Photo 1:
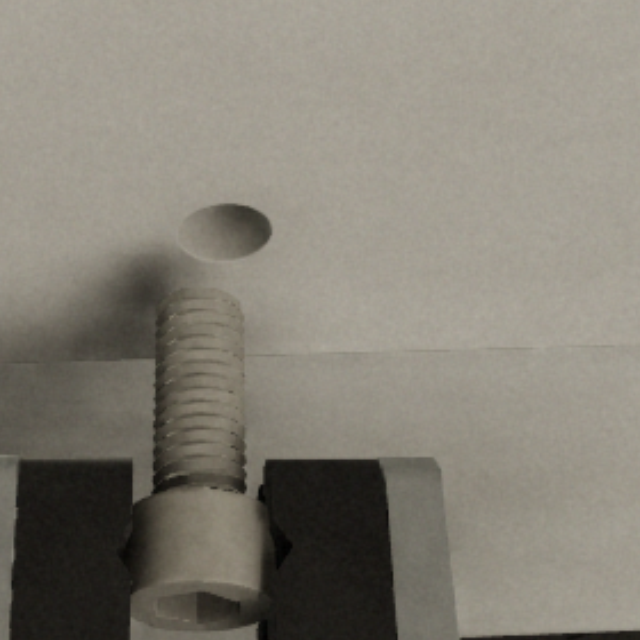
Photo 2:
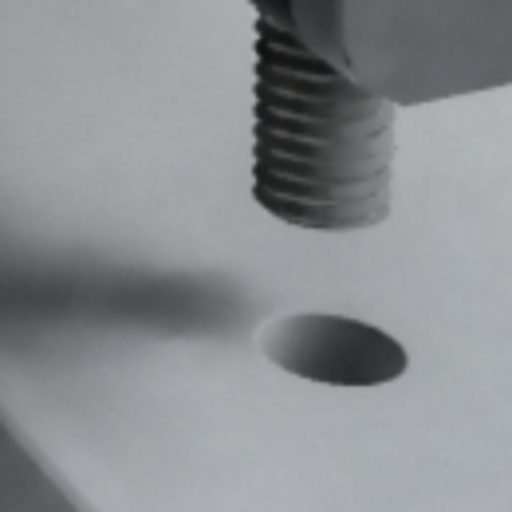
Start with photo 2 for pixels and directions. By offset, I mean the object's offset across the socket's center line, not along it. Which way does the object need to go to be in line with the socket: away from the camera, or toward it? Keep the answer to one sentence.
It needs to go toward the camera.
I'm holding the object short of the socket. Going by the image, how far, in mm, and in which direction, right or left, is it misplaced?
1.9 mm, left
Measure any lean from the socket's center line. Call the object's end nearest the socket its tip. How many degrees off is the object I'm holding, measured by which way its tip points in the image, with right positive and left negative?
6°
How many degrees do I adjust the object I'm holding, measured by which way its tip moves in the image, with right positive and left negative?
-6°
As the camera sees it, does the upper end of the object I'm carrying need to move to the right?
Yes
